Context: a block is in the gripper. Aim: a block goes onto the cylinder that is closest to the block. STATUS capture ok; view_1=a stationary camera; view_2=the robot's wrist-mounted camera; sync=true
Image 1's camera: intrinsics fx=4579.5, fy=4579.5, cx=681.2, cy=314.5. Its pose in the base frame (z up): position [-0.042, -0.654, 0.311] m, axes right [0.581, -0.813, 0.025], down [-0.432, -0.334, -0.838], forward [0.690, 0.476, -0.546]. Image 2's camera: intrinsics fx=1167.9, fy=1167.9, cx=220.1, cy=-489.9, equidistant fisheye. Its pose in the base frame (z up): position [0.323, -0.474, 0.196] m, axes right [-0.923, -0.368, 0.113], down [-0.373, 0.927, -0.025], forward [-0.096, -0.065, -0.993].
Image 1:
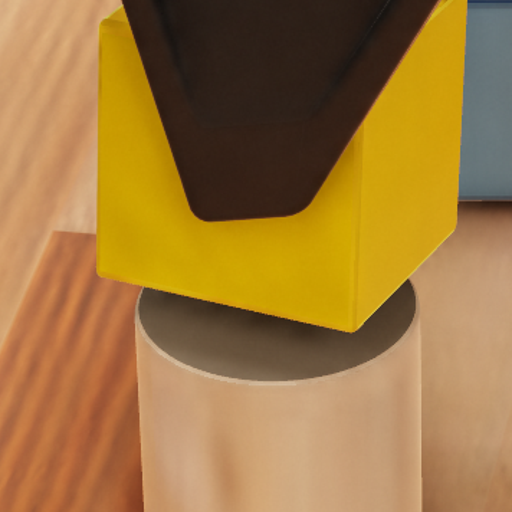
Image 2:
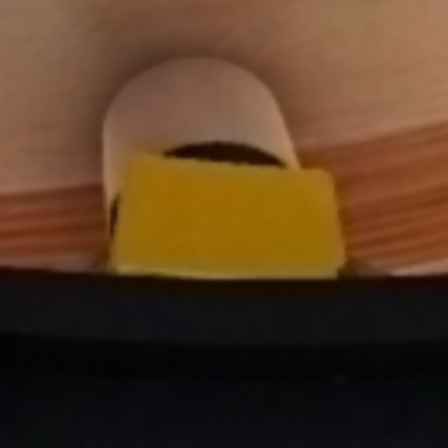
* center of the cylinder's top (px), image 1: [277, 303]
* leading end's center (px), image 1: [279, 254]
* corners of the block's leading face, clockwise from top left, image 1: [93, 279], [210, 176], [458, 230], [353, 337]
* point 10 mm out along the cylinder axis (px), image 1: [275, 223]
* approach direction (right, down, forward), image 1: [-0.02, 0.84, 0.55]
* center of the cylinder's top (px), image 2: [210, 224]
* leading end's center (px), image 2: [218, 245]
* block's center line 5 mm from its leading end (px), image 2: [218, 264]
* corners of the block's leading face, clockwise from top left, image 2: [126, 150], [332, 169], [303, 328], [110, 311]
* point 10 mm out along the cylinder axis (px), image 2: [218, 261]
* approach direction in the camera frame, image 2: [-0.11, 0.02, 0.99]
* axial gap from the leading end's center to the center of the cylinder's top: 0.65 cm
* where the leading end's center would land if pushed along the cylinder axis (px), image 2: [213, 221]
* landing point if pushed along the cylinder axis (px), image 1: [280, 305]
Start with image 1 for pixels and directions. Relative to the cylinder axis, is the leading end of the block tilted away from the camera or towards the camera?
towards
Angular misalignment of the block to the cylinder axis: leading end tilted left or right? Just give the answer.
left
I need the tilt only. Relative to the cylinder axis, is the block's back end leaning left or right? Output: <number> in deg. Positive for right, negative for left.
3
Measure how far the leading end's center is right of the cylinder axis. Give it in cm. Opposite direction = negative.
0.03
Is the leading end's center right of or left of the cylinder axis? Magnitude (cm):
right, 0.03 cm
